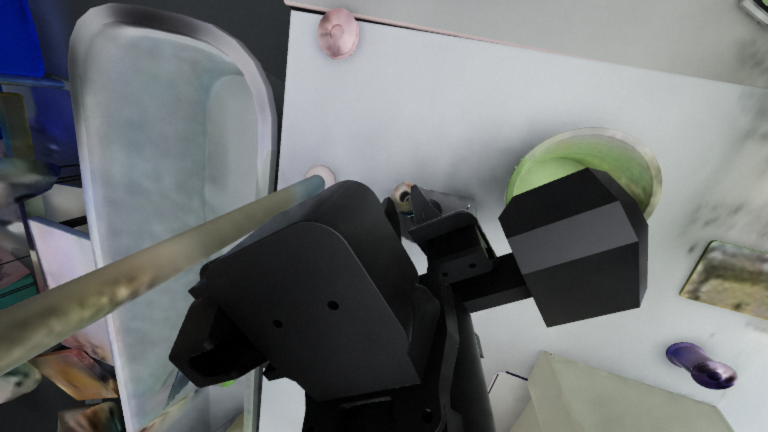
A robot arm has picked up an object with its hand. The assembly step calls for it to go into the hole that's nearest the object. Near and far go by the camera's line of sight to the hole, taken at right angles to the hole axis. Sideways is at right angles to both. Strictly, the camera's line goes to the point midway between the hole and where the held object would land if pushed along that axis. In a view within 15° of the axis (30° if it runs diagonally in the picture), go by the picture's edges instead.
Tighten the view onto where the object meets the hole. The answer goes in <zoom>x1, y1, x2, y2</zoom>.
<zoom>370, 160, 470, 260</zoom>
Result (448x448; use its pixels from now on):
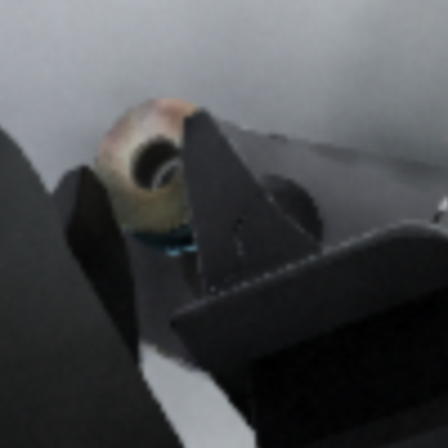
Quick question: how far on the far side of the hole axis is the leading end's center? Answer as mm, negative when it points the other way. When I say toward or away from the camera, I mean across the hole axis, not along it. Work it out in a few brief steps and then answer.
Leading end at (181, 188), hole at (248, 243)
Gap along the axis ≈ 3.3 mm
Pushed straight in, it lands at (190, 195)
Its miss has a component of 75.1 px to the far side
Scale that way ≈ 5.01 px/mm
Offset = 75.1 / 5.01 = 15.0 mm
Answer: 15.0
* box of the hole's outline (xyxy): [181, 173, 320, 315]
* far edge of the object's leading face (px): (137, 151)
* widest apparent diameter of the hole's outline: 154 px
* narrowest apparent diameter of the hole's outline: 127 px
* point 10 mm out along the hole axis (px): (221, 220)
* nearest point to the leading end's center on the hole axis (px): (240, 235)
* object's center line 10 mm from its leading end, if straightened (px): (152, 163)
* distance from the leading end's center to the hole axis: 15.0 mm
